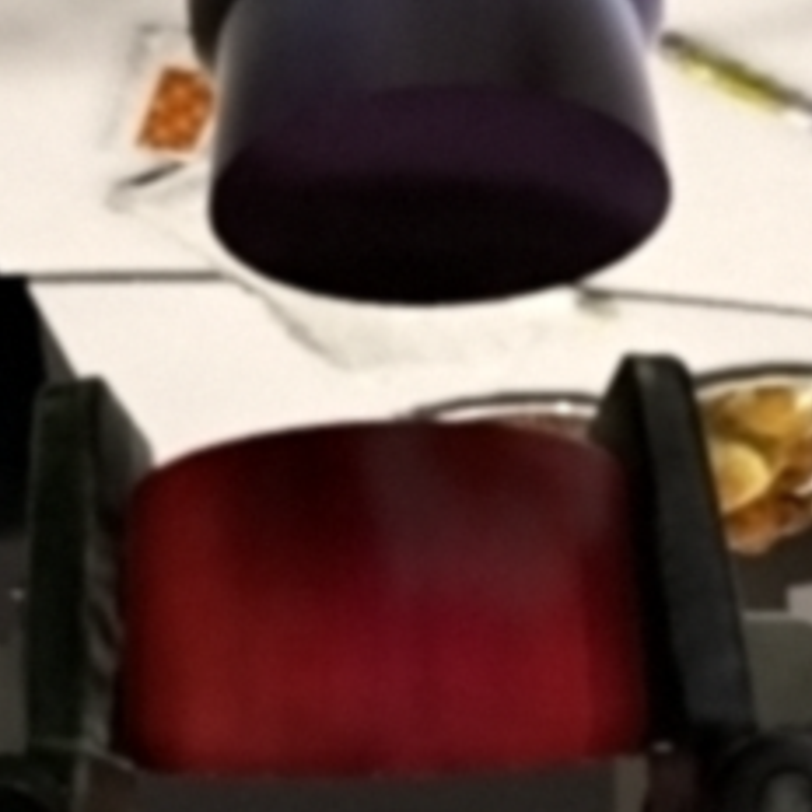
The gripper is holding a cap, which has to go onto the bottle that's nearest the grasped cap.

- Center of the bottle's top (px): [442, 223]
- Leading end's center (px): [375, 504]
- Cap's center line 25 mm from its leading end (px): [382, 745]
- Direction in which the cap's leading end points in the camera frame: [-0.03, -0.96, 0.29]
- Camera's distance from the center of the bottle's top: 7.9 cm
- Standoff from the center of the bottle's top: 22 mm
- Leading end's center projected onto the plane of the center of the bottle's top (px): [368, 308]
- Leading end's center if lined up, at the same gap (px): [457, 463]
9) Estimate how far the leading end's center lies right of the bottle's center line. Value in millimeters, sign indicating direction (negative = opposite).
-8
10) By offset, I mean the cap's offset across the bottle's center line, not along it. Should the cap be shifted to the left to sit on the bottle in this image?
No
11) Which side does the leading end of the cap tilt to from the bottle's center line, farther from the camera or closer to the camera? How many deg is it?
Farther, 6°
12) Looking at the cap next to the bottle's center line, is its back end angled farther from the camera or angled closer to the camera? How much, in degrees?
Closer, 6°
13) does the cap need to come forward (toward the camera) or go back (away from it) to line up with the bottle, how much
forward, 20 mm
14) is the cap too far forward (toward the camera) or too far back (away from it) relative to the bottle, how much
too far back, 20 mm
